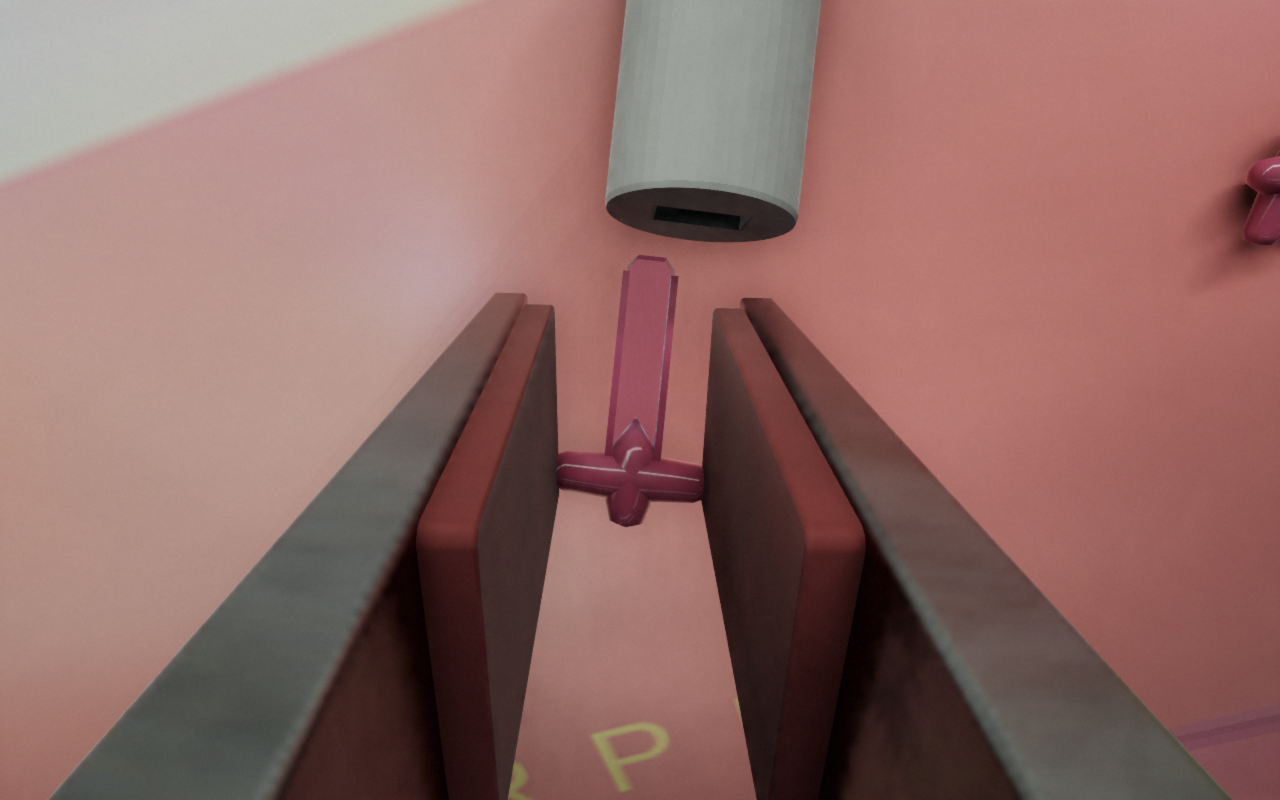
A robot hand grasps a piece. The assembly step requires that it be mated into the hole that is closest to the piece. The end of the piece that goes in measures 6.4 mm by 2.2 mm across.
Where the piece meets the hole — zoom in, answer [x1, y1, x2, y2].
[420, 170, 830, 580]
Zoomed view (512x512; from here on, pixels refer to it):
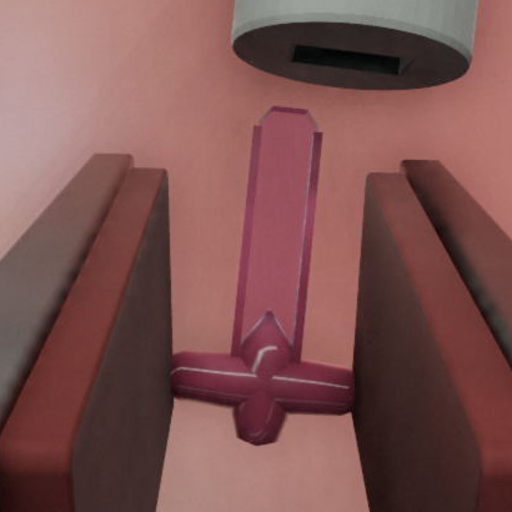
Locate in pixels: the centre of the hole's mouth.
(349, 60)
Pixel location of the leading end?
(289, 110)
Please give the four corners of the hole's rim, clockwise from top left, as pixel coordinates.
(296, 44), (411, 59), (398, 75), (290, 61)
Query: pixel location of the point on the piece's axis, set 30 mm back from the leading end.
(257, 432)
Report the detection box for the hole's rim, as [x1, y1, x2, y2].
[290, 44, 411, 75]
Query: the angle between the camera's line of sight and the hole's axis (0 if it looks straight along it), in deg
75 degrees
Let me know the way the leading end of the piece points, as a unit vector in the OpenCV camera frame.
[0.10, -0.99, 0.04]
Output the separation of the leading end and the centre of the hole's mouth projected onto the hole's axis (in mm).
3.2 mm
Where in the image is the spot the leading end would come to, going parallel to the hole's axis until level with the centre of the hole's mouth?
(293, 76)
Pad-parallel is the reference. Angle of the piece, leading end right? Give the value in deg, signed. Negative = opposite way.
5
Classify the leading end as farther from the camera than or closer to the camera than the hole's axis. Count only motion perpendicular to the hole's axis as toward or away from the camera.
Farther
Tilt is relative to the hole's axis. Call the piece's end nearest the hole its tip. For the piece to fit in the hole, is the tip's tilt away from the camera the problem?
Yes
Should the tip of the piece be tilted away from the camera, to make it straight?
No
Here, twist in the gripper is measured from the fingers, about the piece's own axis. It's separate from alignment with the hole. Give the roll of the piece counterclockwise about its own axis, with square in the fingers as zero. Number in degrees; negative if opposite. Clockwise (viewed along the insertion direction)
-1
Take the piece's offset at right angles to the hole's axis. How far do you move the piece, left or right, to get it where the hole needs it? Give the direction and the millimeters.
4.8 mm right
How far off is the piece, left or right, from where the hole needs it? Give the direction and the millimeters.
4.8 mm left
